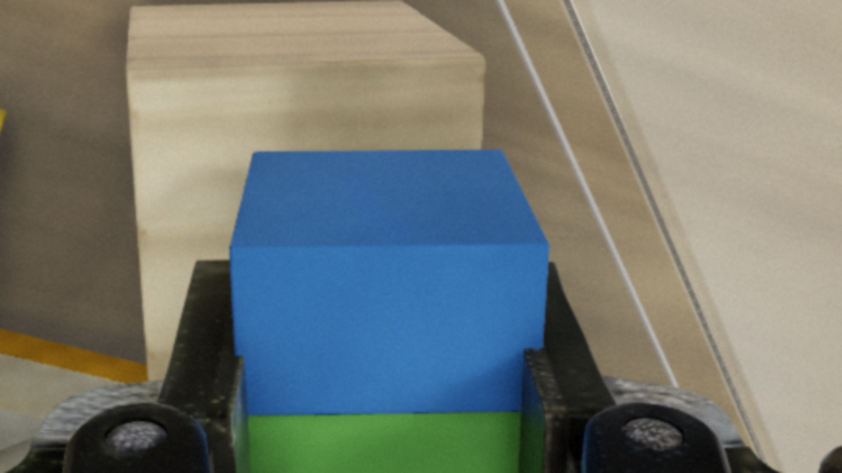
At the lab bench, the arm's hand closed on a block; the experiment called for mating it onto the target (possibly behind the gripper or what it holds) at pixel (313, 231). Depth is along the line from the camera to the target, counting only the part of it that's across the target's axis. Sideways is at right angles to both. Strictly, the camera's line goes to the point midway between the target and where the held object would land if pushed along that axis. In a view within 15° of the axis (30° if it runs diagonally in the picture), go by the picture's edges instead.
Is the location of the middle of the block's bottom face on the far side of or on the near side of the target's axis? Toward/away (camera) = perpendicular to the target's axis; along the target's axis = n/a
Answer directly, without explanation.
Far side
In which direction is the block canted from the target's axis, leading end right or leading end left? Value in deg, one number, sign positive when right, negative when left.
+9.1
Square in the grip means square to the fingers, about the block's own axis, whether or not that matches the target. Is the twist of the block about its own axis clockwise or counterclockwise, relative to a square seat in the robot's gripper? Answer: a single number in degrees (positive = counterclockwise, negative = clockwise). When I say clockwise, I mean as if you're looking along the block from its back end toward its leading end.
+0.4
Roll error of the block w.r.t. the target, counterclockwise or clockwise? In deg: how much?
0.5° counterclockwise
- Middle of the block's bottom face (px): [377, 292]
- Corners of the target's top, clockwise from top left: [123, 66], [488, 54], [473, 369], [147, 398]
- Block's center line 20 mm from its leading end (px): [383, 365]
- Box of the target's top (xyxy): [123, 54, 488, 398]
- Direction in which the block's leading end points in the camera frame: [-0.03, -0.35, 0.94]
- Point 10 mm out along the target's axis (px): [324, 256]
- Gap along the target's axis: 17 mm
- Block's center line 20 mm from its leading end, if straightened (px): [412, 363]
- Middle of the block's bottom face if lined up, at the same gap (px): [332, 276]
